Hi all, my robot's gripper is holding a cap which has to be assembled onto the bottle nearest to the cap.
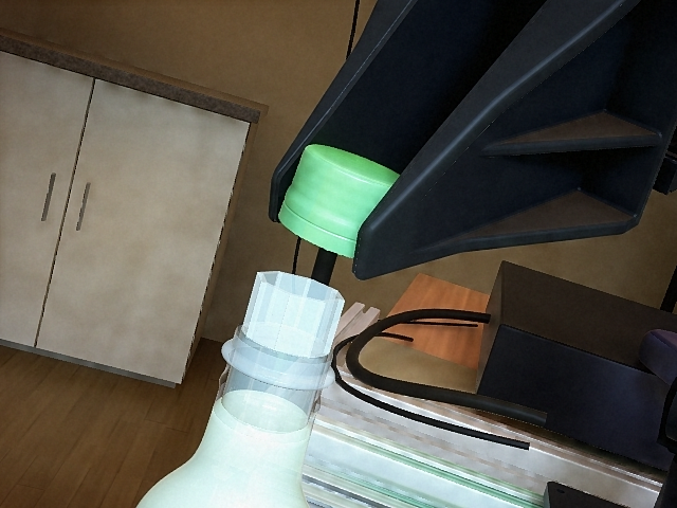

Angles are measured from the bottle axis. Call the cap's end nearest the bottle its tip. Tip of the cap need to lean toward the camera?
Yes
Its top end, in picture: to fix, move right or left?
left
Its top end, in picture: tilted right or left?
right
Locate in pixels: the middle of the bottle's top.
[300, 286]
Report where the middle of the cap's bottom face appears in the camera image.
[333, 235]
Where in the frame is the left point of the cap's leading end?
[278, 214]
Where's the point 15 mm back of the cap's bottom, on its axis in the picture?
[358, 172]
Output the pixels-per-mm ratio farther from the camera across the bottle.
1.1
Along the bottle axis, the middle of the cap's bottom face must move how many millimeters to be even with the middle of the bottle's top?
13.2 mm
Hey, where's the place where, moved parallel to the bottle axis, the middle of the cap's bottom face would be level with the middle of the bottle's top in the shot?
[317, 292]
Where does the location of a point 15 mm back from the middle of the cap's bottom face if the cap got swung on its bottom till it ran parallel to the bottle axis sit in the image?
[352, 169]
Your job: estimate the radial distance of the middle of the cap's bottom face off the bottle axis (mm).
4.0 mm
